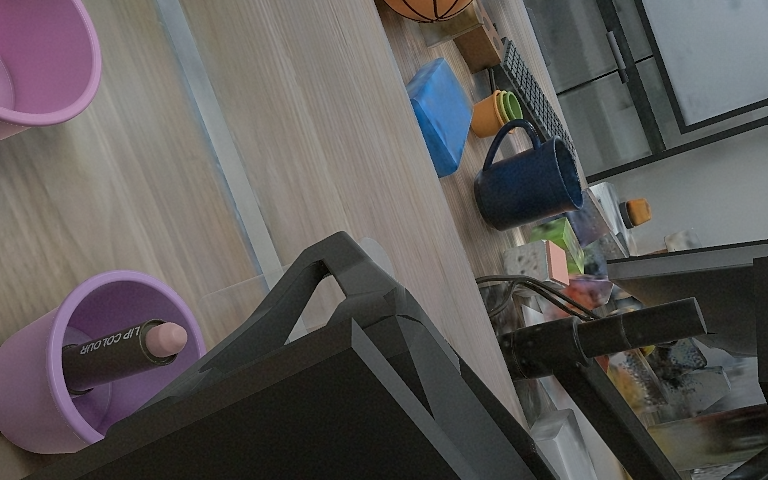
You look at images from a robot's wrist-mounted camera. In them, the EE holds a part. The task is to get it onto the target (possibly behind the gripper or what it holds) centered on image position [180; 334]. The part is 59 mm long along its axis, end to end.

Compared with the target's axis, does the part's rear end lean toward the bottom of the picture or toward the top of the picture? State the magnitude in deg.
1° up
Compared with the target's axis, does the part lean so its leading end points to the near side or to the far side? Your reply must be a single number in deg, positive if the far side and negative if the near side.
-2
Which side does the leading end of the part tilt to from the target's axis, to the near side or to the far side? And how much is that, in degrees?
2° to the near side
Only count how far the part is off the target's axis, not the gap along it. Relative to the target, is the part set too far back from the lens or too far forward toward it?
Too far back from the lens, 4.5 mm.
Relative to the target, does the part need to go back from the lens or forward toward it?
Forward toward the lens, 4.5 mm.
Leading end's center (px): (219, 323)
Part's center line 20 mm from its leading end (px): (268, 307)
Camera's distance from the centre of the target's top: 22.9 cm
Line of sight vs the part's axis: 49°
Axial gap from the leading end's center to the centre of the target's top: 12.5 mm
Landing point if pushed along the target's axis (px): (191, 332)
